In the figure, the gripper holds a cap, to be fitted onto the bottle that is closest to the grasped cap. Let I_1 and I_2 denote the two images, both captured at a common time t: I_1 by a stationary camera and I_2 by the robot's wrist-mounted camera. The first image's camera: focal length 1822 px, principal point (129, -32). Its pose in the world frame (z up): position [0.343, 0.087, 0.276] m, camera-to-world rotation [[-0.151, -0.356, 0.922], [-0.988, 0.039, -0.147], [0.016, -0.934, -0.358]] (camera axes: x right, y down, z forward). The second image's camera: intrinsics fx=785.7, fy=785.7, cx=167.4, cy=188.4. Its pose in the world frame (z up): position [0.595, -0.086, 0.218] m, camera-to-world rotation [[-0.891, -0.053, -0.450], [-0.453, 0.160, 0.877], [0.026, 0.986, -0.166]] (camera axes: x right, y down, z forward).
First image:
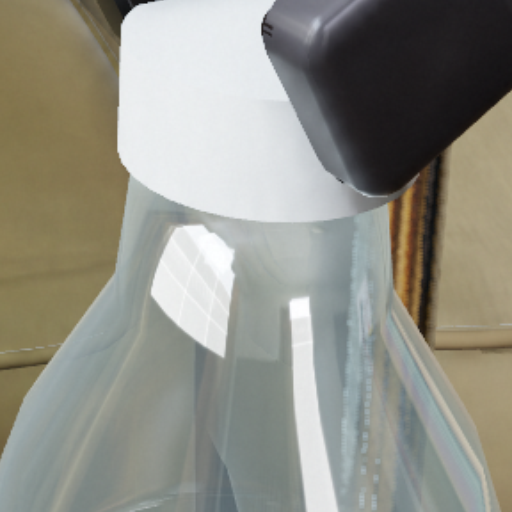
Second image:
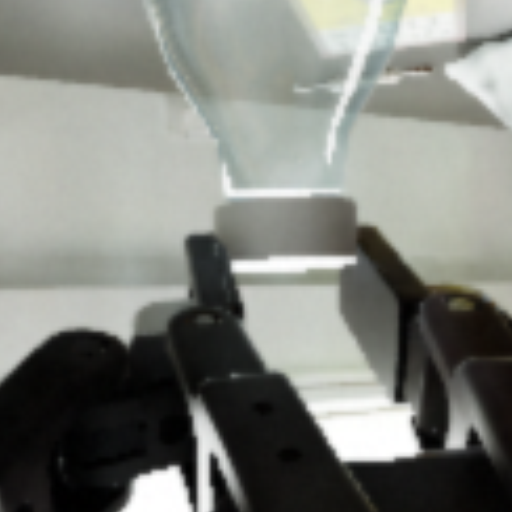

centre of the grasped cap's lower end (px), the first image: (268, 148)
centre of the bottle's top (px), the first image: (258, 181)
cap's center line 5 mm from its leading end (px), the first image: (271, 102)
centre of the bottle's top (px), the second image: (284, 195)
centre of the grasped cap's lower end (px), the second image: (283, 207)
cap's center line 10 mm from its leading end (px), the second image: (286, 255)
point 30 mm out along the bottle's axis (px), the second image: (291, 339)
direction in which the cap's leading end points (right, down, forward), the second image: [-0.03, -0.98, 0.18]
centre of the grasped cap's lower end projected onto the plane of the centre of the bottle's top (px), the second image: (282, 194)
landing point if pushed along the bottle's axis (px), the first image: (267, 174)

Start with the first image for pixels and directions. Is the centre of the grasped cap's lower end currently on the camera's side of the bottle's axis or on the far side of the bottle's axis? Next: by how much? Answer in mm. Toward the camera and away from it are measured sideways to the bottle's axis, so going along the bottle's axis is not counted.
far side, 1.5 mm

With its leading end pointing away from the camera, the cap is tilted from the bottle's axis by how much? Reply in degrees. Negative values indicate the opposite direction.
-0.3

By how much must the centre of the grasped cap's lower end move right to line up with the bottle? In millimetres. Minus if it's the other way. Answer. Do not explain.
-0.9

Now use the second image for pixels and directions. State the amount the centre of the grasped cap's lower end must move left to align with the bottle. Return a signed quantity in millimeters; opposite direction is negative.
-0.3
